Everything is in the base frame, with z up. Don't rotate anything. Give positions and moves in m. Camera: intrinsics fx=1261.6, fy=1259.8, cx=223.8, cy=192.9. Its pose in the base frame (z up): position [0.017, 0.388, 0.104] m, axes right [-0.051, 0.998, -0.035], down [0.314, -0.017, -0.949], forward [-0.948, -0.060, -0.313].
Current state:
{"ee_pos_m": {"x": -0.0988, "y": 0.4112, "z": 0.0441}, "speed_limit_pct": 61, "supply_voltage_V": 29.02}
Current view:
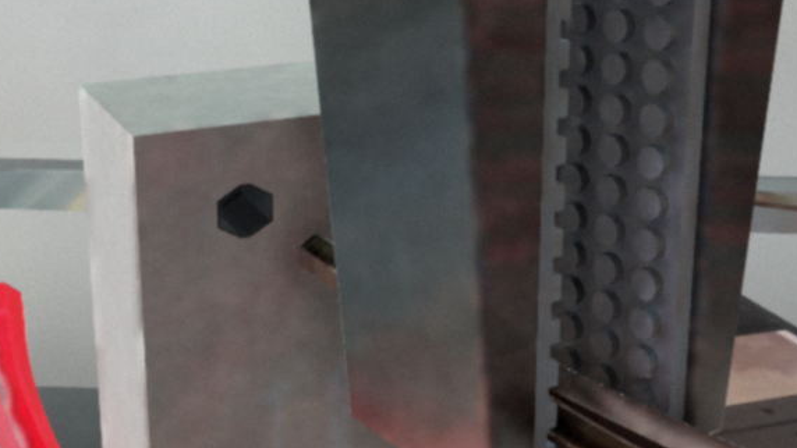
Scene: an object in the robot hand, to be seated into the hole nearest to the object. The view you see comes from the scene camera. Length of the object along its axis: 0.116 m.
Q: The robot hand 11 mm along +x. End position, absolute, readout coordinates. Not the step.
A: {"x": -0.0878, "y": 0.4112, "z": 0.0441}
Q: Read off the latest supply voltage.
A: 29.02 V
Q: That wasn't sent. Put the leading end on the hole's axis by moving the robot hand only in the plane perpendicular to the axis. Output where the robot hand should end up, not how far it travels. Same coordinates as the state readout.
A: {"x": -0.0955, "y": 0.4029, "z": 0.0507}
